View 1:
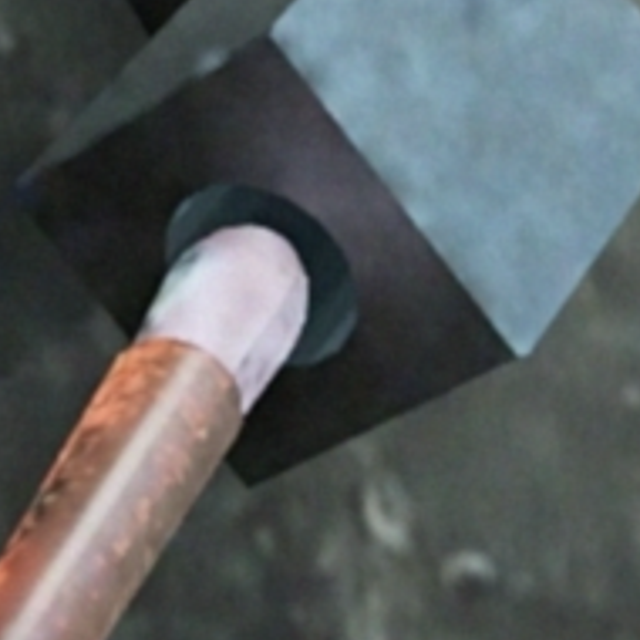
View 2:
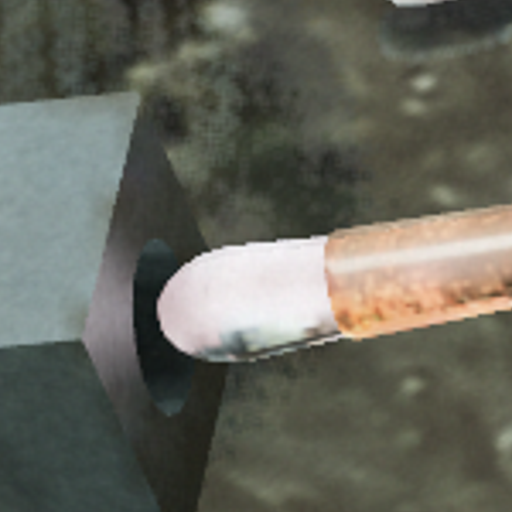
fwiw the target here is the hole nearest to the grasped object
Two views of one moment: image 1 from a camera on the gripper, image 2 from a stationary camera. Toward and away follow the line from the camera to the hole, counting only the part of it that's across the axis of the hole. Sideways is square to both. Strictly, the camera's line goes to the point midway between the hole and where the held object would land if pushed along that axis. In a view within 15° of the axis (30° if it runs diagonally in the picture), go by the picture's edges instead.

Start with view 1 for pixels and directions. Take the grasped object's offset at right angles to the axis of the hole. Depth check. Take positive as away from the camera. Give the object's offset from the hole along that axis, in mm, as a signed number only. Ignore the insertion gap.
-3
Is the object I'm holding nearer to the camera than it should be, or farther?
It's nearer than it should be.
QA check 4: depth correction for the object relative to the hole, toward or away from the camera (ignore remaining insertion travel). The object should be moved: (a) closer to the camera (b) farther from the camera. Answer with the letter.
b
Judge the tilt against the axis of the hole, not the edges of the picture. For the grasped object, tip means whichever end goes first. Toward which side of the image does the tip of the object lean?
Left
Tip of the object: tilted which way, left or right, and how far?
6° to the left
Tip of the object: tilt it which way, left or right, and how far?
6° to the right
